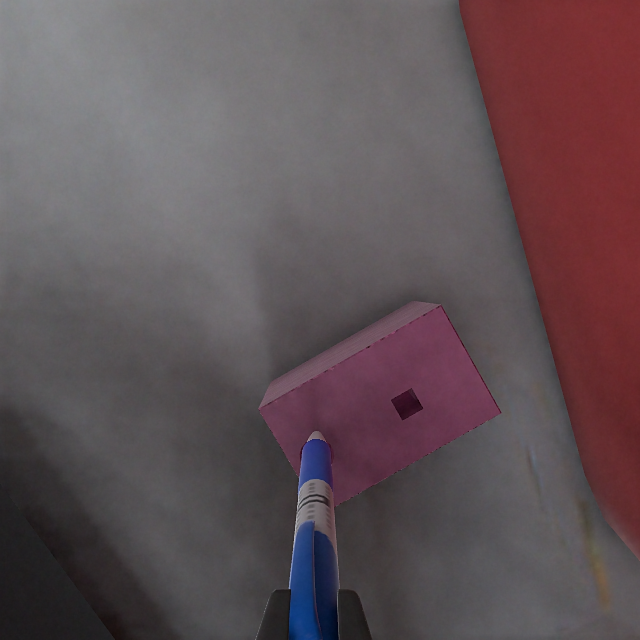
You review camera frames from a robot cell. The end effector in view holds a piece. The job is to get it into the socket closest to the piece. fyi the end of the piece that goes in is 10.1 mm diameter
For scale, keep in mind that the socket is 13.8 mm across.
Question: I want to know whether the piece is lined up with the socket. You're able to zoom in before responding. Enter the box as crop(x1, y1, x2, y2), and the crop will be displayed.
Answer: crop(250, 370, 370, 490)
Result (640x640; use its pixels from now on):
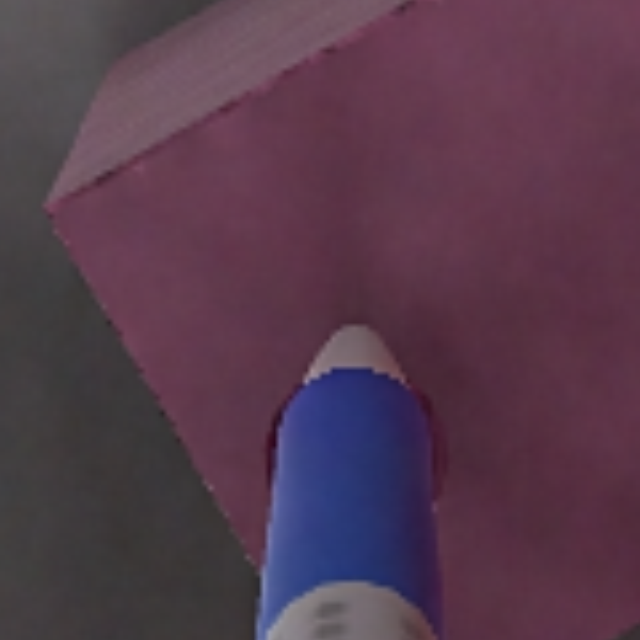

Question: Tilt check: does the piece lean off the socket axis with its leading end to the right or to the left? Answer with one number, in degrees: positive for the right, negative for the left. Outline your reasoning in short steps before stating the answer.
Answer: Leading end at (355, 352)
50 mm back along its center line: (351, 596)
If it were straight, that would be at (358, 598)
The difference has a component of 6.6 px to the left
At about 17.64 px/mm, that's 6.6 / 17.64 = 0.4 mm
Its rear end leans asin(0.4 / 50) = 0° that way
Final answer: 0

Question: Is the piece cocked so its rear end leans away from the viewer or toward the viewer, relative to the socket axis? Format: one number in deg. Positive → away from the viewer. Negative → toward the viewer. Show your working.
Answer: If it were straight, the piece would be seen about 16° from end-on
It's seen about 16° from end-on
Its rear end leans 16 - 16 = 0°
Final answer: 0

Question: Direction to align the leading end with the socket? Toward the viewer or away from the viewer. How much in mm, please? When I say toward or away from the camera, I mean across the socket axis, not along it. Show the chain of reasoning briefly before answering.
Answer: Leading end at (355, 352), socket at (356, 455)
Gap along the axis ≈ 3.0 mm
Pushed straight in, it lands at (355, 341)
Its miss has a component of 114.0 px toward the viewer
Scale that way ≈ 13.04 px/mm
Offset = 114.0 / 13.04 = 8.7 mm
Final answer: away, 8.7 mm

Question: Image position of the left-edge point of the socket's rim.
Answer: (263, 456)

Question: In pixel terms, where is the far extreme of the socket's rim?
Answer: (357, 546)

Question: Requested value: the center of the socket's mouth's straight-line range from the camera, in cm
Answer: 22.1 cm

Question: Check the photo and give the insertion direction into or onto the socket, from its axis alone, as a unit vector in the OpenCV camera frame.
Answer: [-0.01, -0.06, 1.00]

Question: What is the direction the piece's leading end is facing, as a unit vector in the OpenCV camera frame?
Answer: [0.00, -0.06, 1.00]

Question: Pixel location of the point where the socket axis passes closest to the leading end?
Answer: (357, 468)

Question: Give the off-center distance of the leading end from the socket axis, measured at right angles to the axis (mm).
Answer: 8.7 mm

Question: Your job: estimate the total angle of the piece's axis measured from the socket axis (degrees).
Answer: 0°
